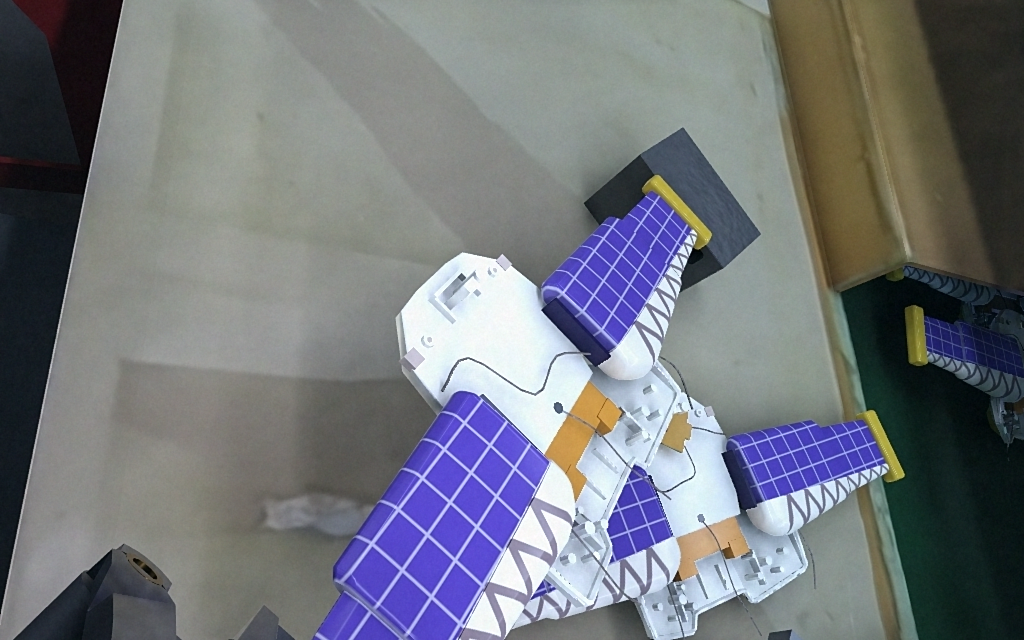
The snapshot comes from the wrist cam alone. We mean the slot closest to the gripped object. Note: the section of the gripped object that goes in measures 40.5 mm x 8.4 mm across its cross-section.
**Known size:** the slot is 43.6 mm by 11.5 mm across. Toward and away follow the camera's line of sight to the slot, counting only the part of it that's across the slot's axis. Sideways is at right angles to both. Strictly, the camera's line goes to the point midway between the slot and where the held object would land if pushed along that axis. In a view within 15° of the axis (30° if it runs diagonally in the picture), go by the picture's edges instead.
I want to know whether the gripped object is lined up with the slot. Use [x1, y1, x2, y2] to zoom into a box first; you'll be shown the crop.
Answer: [430, 0, 880, 450]
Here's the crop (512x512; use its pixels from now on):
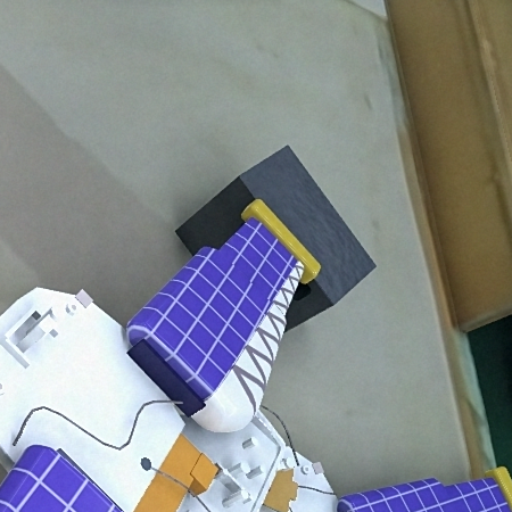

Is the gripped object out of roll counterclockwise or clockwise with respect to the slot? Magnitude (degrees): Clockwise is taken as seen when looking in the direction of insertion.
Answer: counterclockwise, 1°

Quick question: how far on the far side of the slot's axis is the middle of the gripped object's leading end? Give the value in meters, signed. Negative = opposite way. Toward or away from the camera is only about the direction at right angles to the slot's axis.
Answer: -0.0171

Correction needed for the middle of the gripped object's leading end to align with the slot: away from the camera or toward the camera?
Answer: away

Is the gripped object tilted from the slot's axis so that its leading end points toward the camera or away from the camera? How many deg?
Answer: away, 12°
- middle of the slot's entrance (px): (275, 258)
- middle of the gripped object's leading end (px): (284, 236)
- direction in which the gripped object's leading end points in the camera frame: [0.43, -0.53, 0.73]
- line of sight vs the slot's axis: 40°
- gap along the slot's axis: 0.0075 m
